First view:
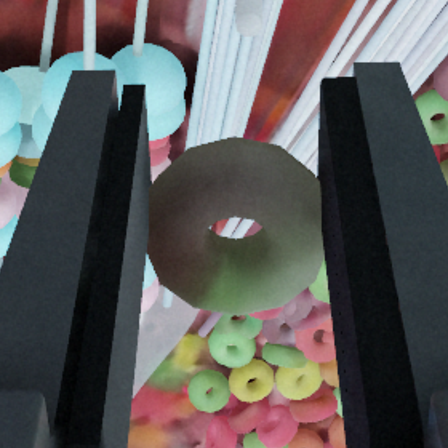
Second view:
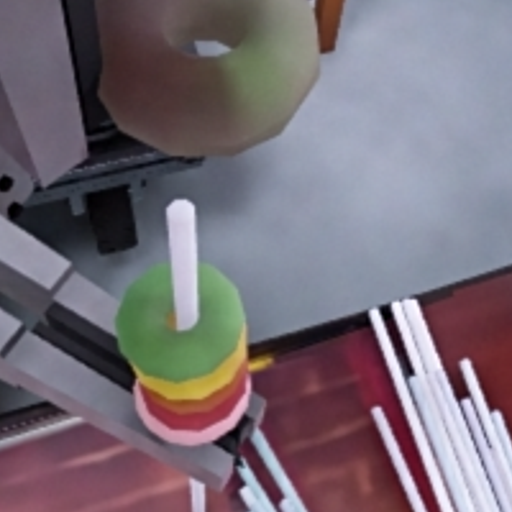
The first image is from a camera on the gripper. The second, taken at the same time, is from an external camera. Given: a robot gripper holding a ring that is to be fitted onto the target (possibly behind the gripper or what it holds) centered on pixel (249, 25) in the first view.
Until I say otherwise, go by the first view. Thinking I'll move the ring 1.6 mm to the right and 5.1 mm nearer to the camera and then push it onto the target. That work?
Yes. It's already straight, so go ahead.
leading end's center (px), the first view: (235, 205)
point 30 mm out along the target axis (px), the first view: (252, 166)
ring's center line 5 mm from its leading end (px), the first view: (235, 235)
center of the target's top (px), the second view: (181, 209)
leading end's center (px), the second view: (203, 79)
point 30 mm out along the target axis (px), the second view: (175, 27)
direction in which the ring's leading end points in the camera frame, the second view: [-0.14, 0.59, 0.80]
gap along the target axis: 29.1 mm
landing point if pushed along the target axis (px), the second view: (202, 247)
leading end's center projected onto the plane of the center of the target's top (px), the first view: (236, 65)
